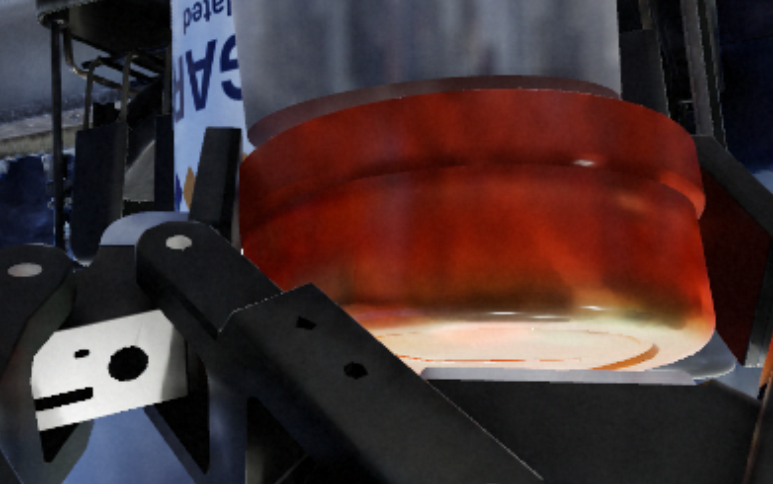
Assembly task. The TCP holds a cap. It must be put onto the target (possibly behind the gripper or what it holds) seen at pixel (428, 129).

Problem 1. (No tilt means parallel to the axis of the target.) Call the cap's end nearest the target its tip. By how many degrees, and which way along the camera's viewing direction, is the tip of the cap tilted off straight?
11° away from the camera
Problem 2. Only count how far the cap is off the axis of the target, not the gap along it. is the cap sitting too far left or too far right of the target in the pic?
too far right
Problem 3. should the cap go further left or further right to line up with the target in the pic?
further left
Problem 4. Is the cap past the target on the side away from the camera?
Yes
